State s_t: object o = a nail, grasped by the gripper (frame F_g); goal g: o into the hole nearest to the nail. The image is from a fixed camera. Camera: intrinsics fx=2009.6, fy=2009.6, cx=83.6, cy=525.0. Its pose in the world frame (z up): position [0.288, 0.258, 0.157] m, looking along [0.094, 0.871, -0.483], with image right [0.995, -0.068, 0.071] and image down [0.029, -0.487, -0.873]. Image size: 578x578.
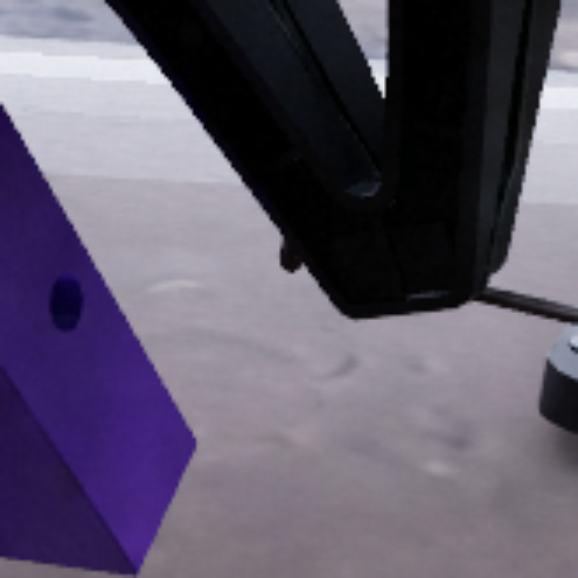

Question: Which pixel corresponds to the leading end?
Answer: (291, 249)
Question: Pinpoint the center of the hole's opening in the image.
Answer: (66, 303)
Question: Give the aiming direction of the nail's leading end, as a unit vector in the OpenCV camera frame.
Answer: [-0.80, -0.27, 0.54]
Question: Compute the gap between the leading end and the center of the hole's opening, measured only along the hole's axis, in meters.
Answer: 0.0222
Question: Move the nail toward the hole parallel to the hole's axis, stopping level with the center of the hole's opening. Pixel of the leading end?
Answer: (96, 243)
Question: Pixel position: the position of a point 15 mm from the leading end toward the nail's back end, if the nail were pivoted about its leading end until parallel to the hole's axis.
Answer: (437, 254)
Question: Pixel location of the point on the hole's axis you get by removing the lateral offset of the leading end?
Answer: (263, 313)
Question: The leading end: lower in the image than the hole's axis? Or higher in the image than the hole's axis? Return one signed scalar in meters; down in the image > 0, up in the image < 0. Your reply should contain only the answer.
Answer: -0.0061
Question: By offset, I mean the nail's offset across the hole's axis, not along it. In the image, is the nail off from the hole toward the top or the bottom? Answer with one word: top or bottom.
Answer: top
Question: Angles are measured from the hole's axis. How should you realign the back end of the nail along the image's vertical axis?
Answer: Tilt it up
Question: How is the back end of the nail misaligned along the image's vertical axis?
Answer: Tilted down
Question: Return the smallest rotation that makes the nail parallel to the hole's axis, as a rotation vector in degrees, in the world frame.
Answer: [-6, -6, 5]
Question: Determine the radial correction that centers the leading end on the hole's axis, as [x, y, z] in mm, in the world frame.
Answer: [-3.1, -5.8, -4.2]
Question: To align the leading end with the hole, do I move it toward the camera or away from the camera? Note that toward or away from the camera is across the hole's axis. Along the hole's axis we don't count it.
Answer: Toward
